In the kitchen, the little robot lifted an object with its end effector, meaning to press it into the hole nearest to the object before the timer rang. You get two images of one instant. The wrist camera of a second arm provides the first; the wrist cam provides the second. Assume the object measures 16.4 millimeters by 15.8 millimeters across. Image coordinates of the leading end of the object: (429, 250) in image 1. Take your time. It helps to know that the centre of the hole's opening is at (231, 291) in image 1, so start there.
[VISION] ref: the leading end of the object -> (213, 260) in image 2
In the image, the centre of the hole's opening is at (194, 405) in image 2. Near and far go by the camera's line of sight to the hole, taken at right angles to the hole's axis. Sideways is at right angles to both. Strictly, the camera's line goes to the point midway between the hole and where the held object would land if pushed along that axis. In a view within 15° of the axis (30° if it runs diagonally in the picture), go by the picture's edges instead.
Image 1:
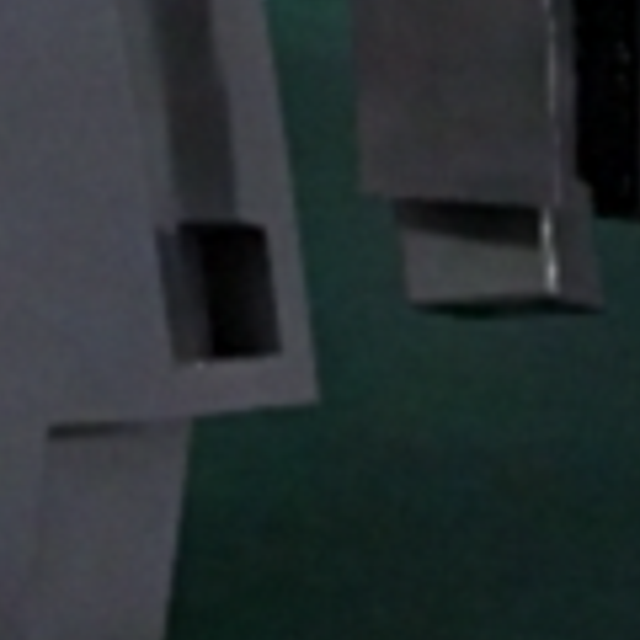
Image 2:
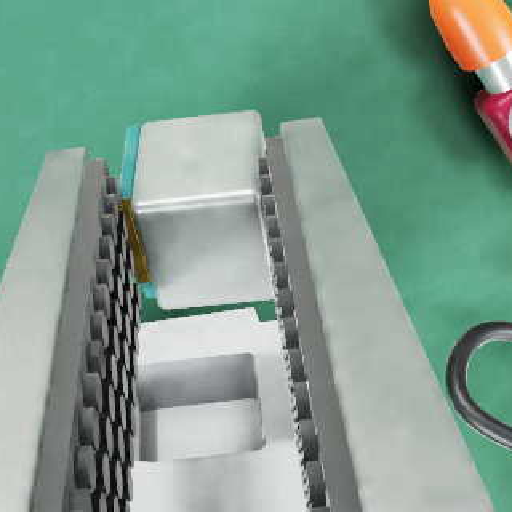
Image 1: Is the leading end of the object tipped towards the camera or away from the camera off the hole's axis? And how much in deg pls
towards, 4.2°
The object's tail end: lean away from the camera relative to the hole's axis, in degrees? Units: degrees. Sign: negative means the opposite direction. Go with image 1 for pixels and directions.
4.2
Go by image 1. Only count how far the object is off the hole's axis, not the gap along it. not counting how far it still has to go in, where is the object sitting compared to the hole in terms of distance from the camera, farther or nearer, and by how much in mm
nearer, 5.1 mm
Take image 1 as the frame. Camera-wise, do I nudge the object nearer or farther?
farther
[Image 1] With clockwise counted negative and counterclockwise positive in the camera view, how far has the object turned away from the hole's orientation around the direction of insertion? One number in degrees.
-5.2°
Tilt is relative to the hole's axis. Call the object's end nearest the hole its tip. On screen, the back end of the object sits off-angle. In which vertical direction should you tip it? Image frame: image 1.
Down
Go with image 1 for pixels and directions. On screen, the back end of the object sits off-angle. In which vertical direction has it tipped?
Up
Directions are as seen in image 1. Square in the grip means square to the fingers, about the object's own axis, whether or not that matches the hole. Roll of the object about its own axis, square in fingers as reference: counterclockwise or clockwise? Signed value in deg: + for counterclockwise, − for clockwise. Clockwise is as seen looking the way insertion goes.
-4.5
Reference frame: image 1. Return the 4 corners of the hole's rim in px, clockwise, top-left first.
(175, 220), (265, 221), (283, 358), (196, 364)
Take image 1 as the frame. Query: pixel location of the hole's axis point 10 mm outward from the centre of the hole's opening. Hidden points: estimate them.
(303, 287)
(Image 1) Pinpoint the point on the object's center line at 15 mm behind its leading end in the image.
(556, 240)
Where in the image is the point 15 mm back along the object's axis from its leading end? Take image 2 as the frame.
(193, 169)
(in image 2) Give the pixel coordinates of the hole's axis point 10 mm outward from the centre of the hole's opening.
(187, 356)
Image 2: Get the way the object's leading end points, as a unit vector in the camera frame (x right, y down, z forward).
[0.15, 0.78, 0.60]
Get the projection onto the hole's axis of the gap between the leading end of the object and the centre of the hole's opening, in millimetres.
30.0 mm
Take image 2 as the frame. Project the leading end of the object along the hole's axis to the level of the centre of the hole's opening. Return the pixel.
(232, 421)
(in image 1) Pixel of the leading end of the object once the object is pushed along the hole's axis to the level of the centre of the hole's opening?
(202, 262)
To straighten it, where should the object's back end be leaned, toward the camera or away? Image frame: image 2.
It should be leaned away from the camera.
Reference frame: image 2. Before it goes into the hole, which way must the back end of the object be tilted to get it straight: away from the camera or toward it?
The back end must be tilted 3.9° away from the camera.
